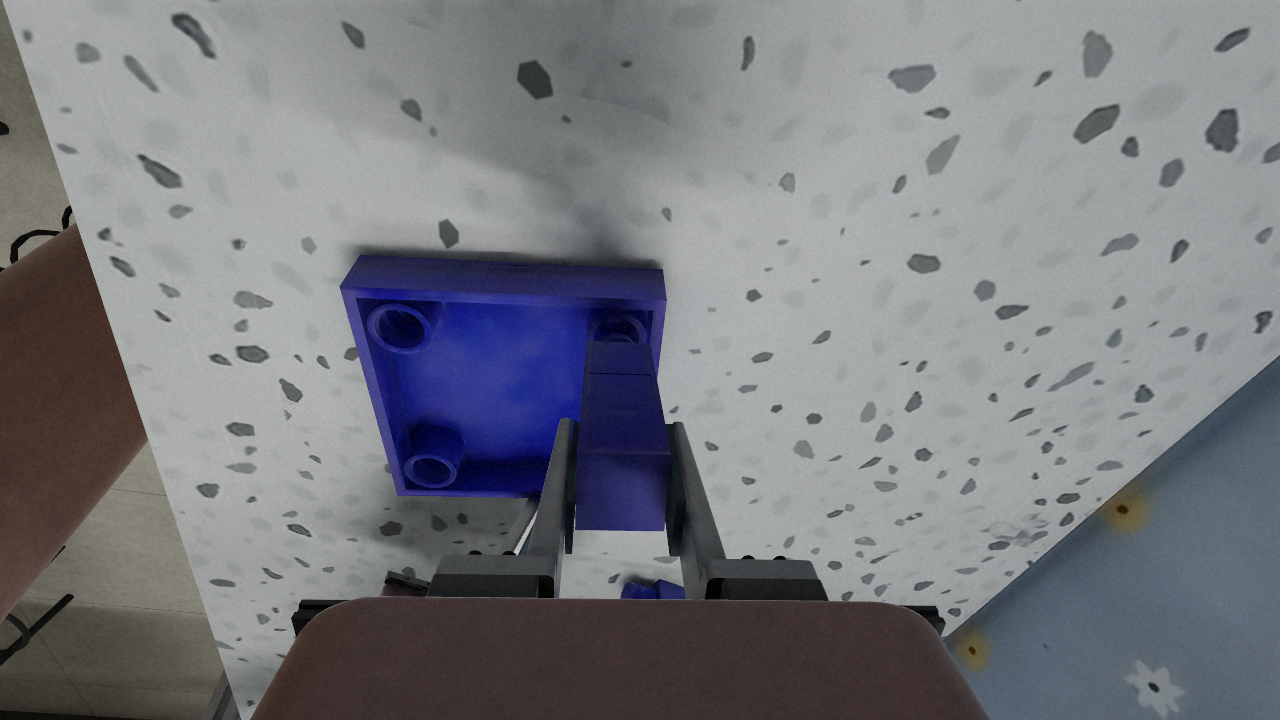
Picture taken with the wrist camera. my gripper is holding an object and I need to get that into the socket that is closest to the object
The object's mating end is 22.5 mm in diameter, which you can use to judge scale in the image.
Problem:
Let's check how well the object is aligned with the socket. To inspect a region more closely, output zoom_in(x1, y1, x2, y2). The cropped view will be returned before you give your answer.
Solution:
zoom_in(470, 300, 690, 520)
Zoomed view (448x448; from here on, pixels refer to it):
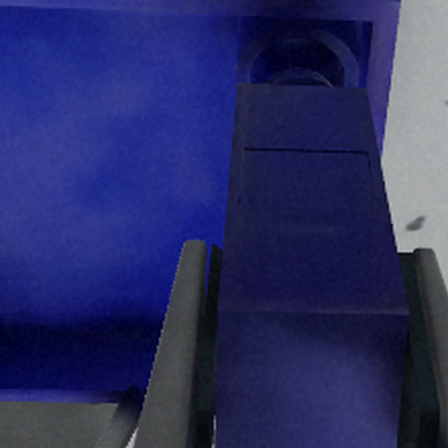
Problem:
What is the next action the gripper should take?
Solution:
Swing the object's tail end 17 deg away from the camera, pivoting on its leading end. Move the object 2.2 mm away from the camera. Then push it straight in.
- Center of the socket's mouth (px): (297, 77)
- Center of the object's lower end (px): (297, 104)
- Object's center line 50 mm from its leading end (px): (300, 189)
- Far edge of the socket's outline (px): (297, 114)
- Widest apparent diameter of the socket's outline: 95 px
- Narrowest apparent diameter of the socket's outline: 76 px
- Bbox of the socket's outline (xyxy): [249, 38, 344, 114]
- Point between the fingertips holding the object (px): (306, 298)
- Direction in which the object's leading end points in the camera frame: [-0.05, -0.38, 0.92]
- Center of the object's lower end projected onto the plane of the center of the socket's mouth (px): (297, 70)
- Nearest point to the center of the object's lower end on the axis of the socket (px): (297, 111)
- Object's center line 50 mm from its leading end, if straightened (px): (298, 244)
